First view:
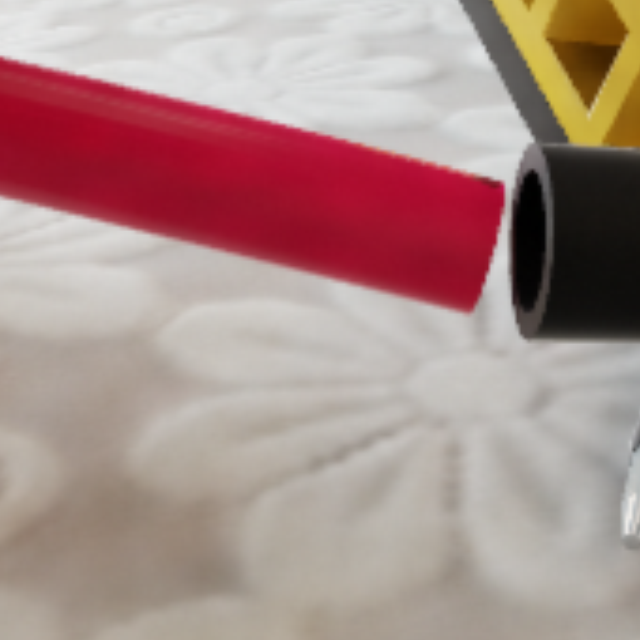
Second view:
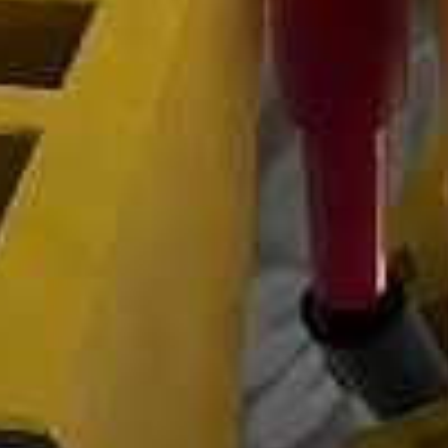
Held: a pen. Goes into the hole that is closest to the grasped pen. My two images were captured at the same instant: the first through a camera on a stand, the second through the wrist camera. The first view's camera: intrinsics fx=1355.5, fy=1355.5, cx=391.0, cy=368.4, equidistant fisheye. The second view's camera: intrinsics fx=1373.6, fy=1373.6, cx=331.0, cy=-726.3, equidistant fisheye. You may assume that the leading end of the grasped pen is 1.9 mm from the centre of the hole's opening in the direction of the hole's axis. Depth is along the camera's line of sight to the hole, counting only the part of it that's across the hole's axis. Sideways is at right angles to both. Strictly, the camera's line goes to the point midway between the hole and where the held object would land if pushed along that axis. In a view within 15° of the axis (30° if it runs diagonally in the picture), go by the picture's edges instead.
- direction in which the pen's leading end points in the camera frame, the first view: [0.97, 0.24, 0.07]
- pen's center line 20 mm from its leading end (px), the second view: [345, 181]
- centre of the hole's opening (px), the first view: [529, 241]
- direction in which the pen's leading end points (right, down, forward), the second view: [0.03, 0.93, 0.36]
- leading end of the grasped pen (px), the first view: [486, 248]
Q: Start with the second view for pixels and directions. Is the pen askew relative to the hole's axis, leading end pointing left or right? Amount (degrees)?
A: left, 12.2°
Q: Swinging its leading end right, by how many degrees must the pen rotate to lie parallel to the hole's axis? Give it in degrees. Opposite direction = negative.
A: +12.2
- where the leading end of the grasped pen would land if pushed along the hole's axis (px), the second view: [353, 286]
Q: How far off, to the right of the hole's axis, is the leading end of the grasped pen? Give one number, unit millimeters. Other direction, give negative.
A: +1.1
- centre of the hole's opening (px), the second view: [352, 304]
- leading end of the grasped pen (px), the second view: [348, 278]
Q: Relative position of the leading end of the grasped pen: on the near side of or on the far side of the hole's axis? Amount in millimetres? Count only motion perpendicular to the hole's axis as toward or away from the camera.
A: far side, 1.8 mm
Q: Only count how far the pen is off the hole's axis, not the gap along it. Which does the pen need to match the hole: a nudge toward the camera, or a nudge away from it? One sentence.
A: It needs a nudge toward the camera.
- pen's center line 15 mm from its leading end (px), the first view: [218, 180]
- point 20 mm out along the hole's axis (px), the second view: [296, 216]
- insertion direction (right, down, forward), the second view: [0.25, 0.90, 0.36]
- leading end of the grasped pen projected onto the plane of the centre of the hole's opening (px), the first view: [520, 249]
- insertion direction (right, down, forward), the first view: [0.99, 0.02, 0.13]
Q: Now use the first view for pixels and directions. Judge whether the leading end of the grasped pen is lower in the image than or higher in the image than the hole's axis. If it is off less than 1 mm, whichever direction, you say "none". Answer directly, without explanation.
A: none
